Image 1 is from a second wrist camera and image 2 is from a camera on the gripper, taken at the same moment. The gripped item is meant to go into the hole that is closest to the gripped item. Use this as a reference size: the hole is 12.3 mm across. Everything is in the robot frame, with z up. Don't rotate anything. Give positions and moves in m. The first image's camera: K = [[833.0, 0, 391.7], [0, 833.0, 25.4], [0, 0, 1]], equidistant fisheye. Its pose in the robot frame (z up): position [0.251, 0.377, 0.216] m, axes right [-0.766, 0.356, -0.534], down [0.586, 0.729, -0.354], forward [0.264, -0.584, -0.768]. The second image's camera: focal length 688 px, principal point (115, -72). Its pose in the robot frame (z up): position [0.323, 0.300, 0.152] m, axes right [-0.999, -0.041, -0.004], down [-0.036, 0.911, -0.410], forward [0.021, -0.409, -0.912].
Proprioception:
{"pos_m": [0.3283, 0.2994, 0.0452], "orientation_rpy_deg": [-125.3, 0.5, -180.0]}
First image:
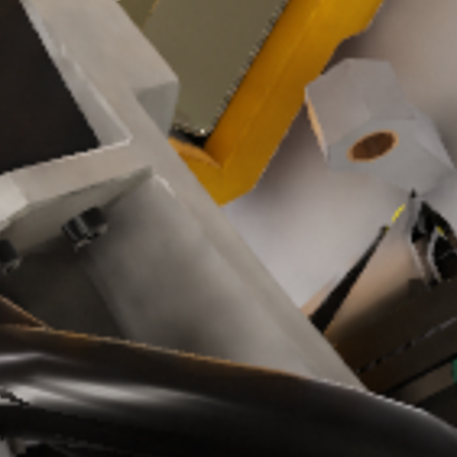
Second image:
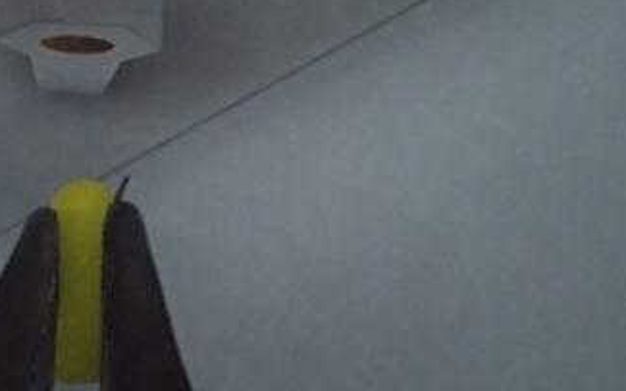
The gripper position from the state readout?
[0.3283, 0.2994, 0.0452]

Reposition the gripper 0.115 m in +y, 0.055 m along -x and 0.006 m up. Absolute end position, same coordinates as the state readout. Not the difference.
[0.2733, 0.4144, 0.0512]
